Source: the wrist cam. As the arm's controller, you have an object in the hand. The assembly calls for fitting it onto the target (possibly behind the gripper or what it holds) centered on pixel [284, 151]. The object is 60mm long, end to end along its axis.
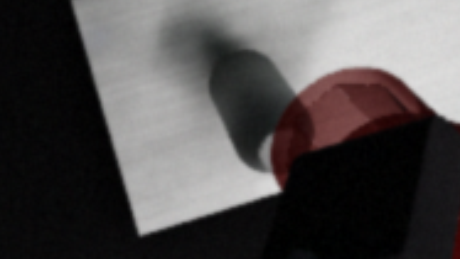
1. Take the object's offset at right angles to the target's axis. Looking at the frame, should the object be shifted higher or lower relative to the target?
Lower
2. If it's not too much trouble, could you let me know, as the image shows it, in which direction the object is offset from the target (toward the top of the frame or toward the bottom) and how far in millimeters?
Toward the top of the frame, 1 mm
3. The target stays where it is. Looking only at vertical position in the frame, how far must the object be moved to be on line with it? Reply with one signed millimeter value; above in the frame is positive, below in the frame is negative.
-1 mm
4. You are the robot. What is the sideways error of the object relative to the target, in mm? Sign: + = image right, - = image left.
+10 mm
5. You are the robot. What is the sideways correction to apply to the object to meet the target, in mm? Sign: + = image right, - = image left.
-10 mm
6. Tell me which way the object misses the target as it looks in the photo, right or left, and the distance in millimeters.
Right, 10 millimeters
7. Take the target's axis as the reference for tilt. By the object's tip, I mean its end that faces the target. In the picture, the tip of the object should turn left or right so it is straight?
right
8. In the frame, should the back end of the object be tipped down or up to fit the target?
up
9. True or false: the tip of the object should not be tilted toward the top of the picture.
True
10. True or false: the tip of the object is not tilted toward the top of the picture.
False
